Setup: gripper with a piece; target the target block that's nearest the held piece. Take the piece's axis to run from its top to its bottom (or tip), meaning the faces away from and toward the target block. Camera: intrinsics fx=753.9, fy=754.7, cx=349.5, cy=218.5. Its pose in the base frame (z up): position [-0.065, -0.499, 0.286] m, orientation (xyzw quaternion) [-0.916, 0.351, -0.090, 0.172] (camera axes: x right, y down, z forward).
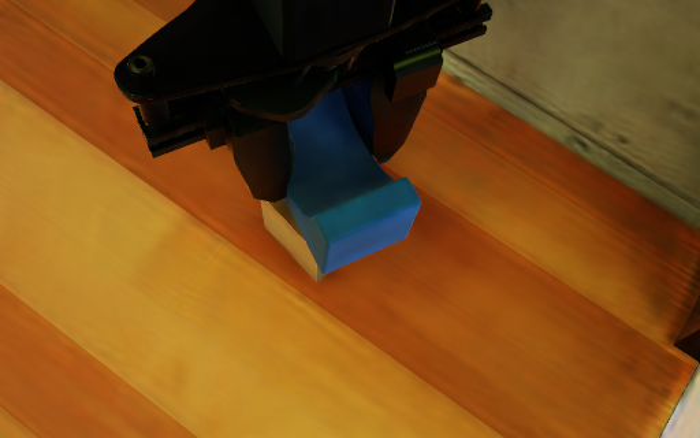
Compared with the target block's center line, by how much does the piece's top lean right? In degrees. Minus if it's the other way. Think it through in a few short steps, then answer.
Bottom at (323, 177)
20 mm back along its center line: (327, 148)
If it were straight, that would be at (324, 148)
The difference has a component of 3.9 px right
At about 3.36 px/mm, that's 3.9 / 3.36 = 1.2 mm
Its top leans asin(1.2 / 20) = 3° that way, so its bottom points left
=> 3
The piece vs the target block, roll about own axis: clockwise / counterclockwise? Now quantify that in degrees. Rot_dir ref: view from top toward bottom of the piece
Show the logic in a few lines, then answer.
Across its bottom, its midline runs from (281, 194) to (364, 160)
Matched to the target block, that would run from (288, 204) to (357, 150)
So it's rolled about 16° clockwise
=> 16 deg clockwise
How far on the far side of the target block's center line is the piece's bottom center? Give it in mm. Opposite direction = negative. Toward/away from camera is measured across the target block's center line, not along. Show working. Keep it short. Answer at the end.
Bottom at (323, 177), target block at (320, 196)
Gap along the axis ≈ 9.2 mm
Pushed straight on, it lands at (323, 189)
Its miss has a component of 7.5 px away from the camera
Scale that way ≈ 2.75 px/mm
Offset = 7.5 / 2.75 = 2.7 mm
=> 2.7
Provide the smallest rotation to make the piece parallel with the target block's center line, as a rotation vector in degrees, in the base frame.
[-2, -2, 0]
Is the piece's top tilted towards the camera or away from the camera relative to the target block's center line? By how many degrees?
0 deg
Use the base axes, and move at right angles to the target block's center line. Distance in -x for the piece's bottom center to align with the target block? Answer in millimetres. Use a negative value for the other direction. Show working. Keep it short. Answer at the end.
Move right ≈ -0.9 mm, along [0.73, -0.68, 0.00]
Move away from the camera ≈ -2.7 mm, along [0.68, 0.73, 0.00]
x: -0.9 × 0.73 + -2.7 × 0.68 = -2.5 mm
=> 2.5
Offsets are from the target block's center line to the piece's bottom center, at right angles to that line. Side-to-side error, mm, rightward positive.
0.9 mm
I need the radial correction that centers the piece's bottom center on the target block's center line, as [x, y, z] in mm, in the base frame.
[-2.5, -1.4, 0.0]
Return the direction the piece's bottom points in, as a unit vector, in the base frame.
[-0.04, 0.04, -1.00]
